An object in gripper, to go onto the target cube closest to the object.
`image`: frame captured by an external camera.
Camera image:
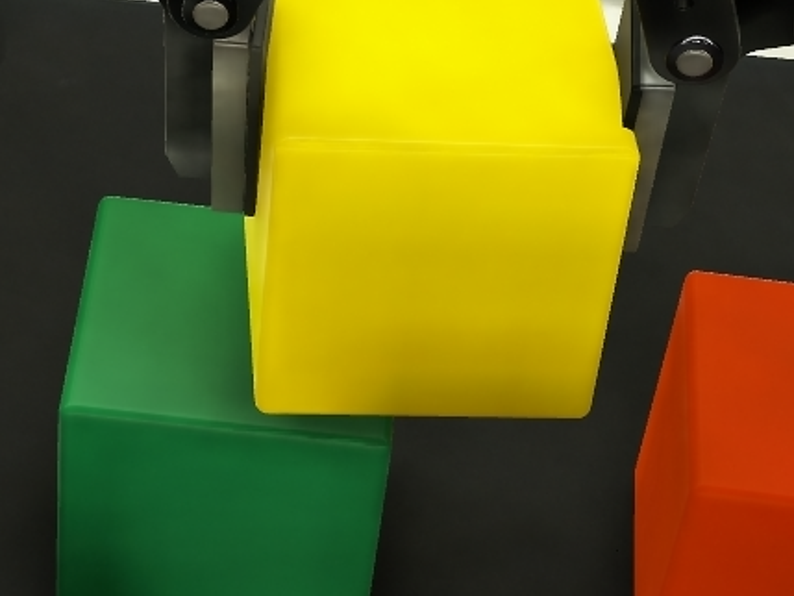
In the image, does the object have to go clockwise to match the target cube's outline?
Yes.
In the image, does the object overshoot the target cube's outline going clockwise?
No.
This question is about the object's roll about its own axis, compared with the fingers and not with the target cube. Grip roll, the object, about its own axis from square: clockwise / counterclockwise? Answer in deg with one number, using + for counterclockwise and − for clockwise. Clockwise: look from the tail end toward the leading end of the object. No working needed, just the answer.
6.6
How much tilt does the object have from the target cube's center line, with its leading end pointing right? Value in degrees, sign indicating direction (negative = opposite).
0.9
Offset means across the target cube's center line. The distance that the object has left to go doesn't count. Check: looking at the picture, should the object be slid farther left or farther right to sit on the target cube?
Farther left
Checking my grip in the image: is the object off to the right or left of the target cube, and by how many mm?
Right, 25.9 mm
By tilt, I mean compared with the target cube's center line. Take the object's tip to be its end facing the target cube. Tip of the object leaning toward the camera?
Yes
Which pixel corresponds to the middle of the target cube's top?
[239, 312]
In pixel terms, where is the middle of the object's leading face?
[409, 310]
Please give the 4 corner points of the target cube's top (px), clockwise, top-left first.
[99, 190], [405, 223], [392, 447], [56, 411]
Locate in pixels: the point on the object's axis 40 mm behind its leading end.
[436, 99]
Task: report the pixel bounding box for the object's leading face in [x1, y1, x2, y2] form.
[242, 205, 590, 423]
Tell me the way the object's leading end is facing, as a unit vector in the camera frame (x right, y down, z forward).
[-0.08, 0.75, 0.66]
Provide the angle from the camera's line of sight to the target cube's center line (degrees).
46.0°
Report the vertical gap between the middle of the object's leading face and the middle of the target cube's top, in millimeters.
4.4 mm
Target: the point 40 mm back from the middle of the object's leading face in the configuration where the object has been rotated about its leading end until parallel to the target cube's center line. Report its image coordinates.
[439, 108]
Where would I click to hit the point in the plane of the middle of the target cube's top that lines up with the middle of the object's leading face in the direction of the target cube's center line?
[406, 330]
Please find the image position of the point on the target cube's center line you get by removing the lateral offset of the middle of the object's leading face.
[241, 292]
